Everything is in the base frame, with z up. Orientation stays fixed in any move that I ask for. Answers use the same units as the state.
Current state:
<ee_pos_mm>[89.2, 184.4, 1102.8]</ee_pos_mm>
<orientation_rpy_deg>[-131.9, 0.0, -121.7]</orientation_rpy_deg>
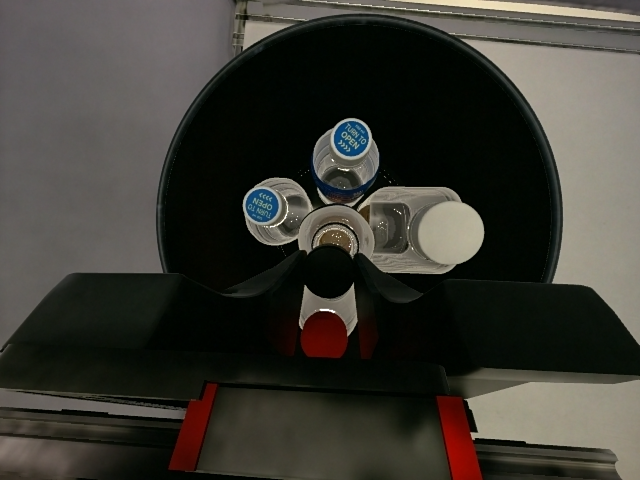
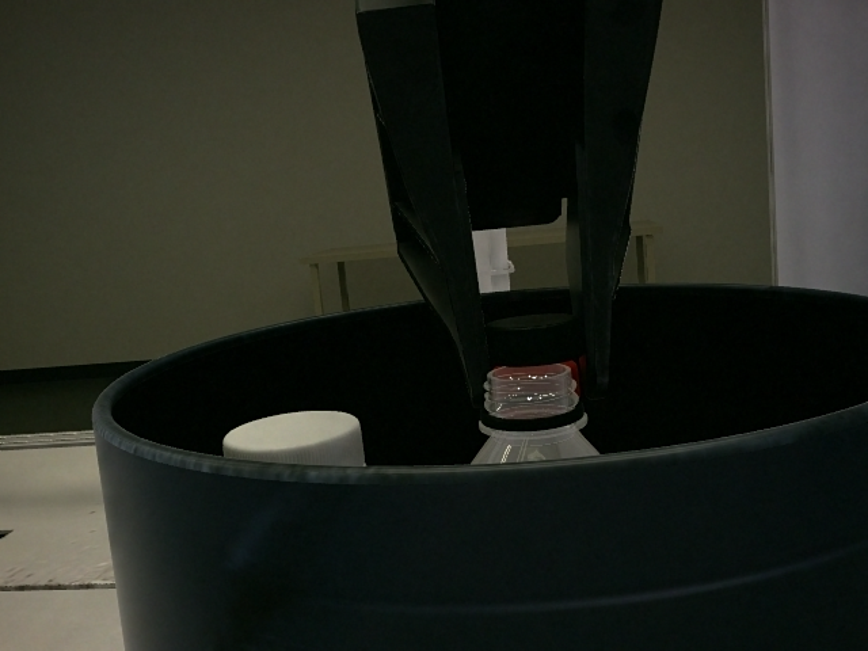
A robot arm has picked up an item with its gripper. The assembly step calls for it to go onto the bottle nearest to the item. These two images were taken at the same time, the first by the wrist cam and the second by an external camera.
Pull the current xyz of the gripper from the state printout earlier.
[89.2, 184.4, 1102.8]

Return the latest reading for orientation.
[-131.9, 0.0, -121.7]
